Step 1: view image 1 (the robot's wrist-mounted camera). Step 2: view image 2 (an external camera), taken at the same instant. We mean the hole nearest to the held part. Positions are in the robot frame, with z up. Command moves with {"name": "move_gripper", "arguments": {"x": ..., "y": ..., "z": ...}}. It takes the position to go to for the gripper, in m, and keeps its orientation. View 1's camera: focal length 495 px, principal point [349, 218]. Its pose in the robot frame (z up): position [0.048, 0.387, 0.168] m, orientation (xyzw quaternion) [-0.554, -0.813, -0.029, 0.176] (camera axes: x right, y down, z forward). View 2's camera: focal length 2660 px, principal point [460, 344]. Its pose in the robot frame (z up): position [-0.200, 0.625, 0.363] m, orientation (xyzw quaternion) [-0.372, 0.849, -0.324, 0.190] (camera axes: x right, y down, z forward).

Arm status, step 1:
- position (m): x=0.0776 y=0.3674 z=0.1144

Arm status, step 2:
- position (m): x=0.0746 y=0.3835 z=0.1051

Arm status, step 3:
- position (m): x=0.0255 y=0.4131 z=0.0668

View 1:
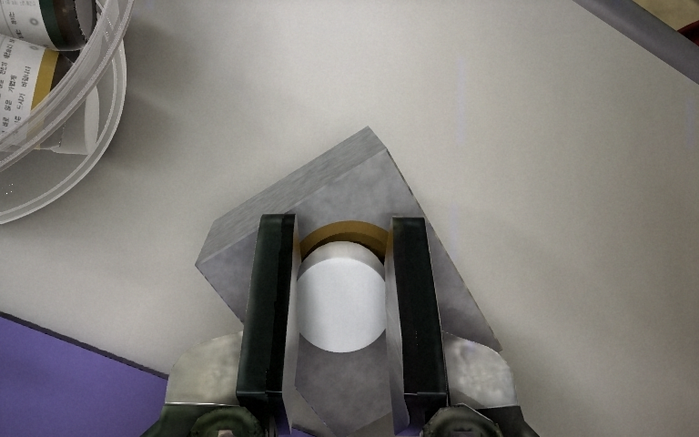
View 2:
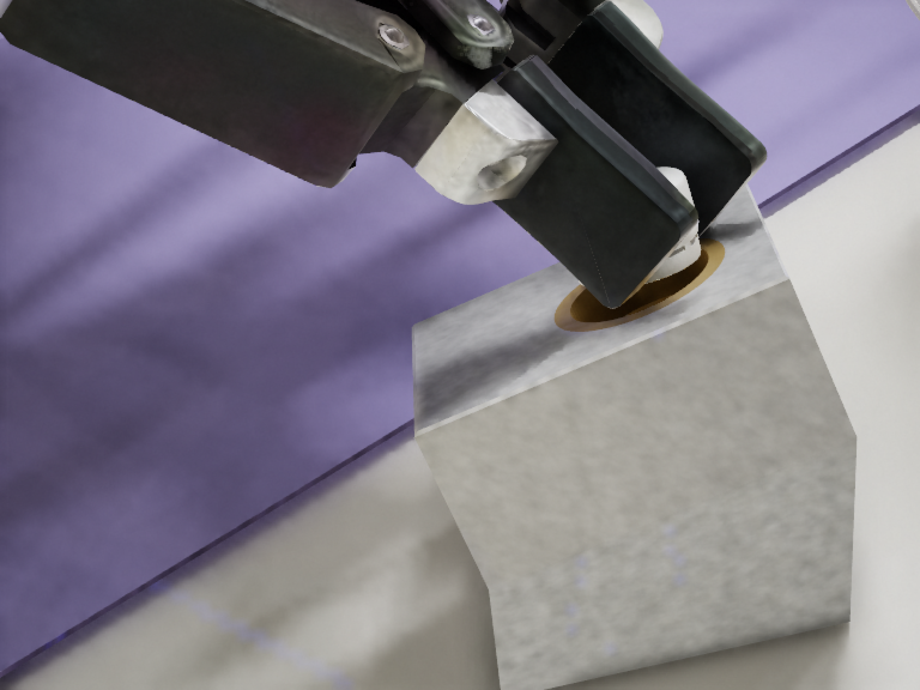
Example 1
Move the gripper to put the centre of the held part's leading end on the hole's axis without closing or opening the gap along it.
{"name": "move_gripper", "arguments": {"x": 0.0252, "y": 0.4148, "z": 0.0670}}
